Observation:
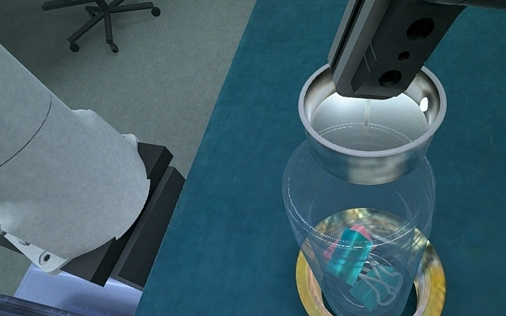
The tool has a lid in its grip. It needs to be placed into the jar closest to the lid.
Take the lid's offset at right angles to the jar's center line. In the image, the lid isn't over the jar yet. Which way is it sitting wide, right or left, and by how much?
Right, 5.9 mm

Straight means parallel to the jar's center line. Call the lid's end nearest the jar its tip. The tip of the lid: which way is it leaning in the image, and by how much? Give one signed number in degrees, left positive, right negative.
4°

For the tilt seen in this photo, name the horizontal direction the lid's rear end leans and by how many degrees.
Right, 4°

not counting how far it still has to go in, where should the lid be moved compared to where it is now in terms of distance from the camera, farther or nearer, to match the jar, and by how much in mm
nearer, 14.4 mm

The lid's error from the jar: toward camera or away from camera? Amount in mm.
Away from camera, 14.4 mm.

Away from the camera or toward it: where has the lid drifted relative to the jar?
Away from it
